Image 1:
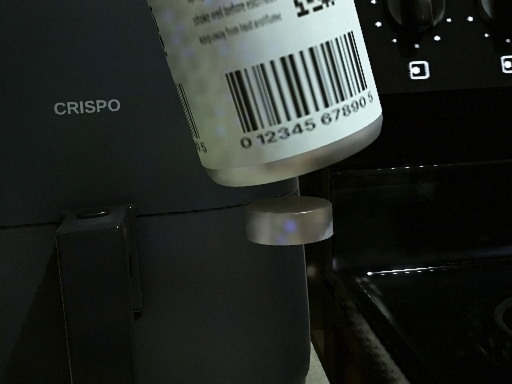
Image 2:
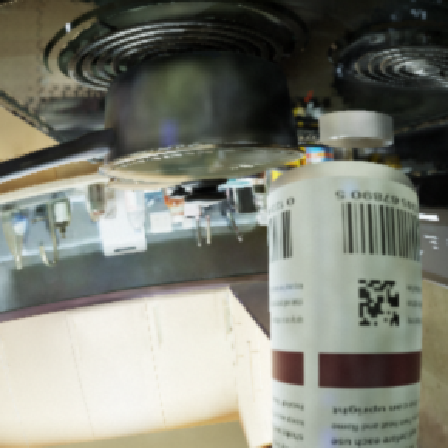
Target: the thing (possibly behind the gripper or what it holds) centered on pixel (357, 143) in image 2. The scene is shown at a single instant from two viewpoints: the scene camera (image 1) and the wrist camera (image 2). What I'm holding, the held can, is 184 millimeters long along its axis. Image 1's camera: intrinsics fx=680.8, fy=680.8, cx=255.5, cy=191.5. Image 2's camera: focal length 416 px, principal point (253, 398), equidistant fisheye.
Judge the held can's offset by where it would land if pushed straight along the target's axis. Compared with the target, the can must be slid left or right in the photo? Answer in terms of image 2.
Right
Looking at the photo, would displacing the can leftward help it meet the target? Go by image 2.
No
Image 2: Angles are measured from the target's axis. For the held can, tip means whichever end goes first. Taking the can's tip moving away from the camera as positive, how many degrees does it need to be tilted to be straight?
-15°
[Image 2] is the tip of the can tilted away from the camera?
yes
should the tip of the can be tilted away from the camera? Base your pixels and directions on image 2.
no
